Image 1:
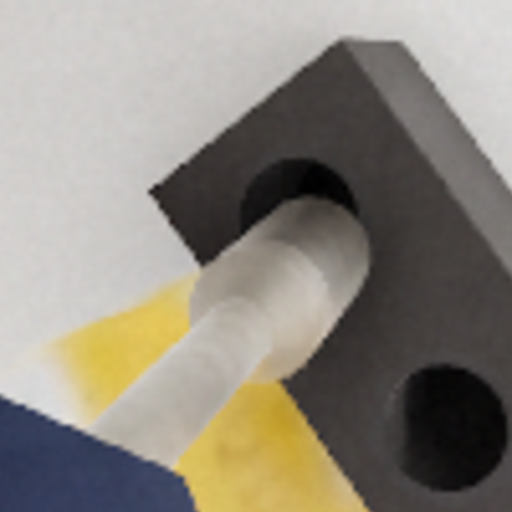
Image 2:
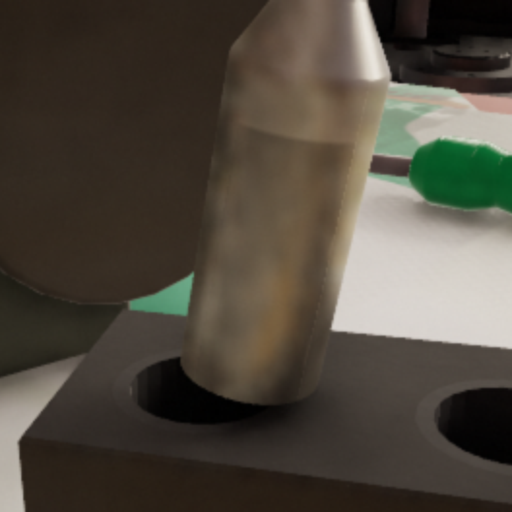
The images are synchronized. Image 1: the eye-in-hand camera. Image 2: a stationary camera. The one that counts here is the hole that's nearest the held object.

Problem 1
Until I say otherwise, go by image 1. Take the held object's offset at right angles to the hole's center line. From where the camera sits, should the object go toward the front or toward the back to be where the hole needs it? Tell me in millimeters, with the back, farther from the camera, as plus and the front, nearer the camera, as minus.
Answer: +1.7 mm

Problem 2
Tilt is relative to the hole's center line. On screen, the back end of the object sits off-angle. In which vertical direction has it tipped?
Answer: Down

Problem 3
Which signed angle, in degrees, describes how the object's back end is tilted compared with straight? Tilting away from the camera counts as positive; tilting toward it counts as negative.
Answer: -3°

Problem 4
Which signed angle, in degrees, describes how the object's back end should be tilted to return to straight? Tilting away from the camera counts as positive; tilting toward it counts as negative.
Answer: +3°

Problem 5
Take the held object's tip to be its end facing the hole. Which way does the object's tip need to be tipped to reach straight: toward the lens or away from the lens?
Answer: Toward the lens, by 3°.

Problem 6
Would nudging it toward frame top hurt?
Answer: No

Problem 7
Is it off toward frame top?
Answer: No
